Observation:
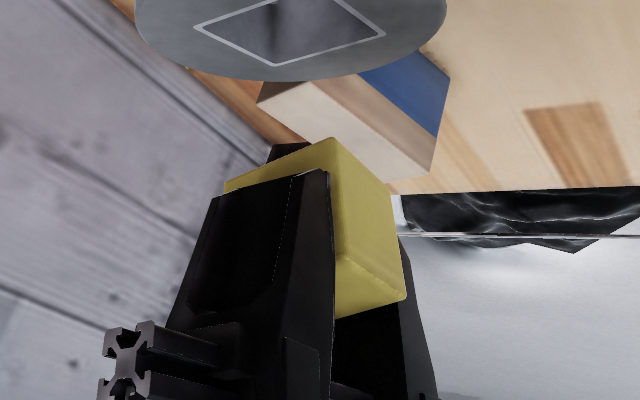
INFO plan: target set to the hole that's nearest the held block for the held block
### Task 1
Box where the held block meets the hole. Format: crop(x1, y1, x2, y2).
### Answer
crop(180, 0, 490, 310)
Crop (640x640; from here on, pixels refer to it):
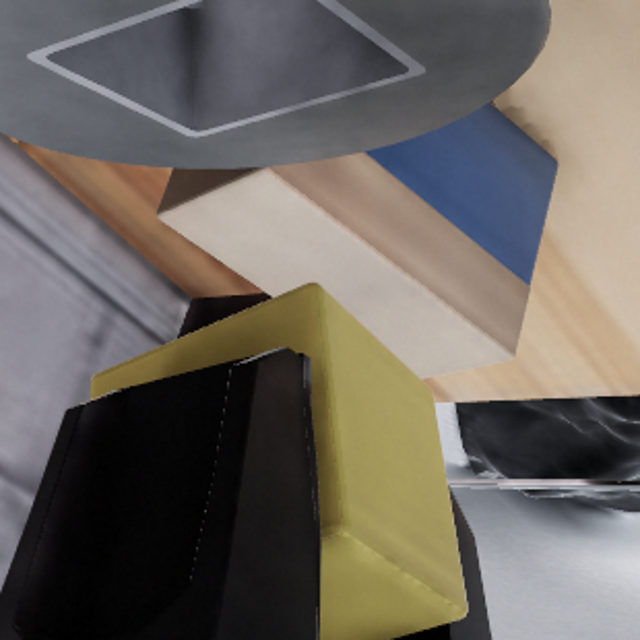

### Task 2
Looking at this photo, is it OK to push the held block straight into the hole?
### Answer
No. Tilt the held block's back end 22° further from the camera, pivoting on its leading end. Move the held block 2.1 mm to the left. Then push it straight in.

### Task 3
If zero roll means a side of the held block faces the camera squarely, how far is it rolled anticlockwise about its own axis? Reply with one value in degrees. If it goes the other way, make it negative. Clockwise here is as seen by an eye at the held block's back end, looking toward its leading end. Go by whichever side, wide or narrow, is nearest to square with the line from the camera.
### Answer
30

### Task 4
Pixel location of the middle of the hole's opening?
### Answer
[232, 64]

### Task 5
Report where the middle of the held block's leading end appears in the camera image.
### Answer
[265, 380]

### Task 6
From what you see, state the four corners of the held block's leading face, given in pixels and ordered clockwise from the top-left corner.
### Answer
[86, 373], [315, 274], [435, 387], [226, 465]

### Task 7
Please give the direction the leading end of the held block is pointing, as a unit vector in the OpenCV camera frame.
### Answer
[-0.08, -0.86, 0.51]

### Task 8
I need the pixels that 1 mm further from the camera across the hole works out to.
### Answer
3.6

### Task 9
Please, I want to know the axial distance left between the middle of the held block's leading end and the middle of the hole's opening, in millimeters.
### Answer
37.4 mm

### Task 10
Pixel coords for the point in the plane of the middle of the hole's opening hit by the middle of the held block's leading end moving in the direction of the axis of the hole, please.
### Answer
[250, 66]
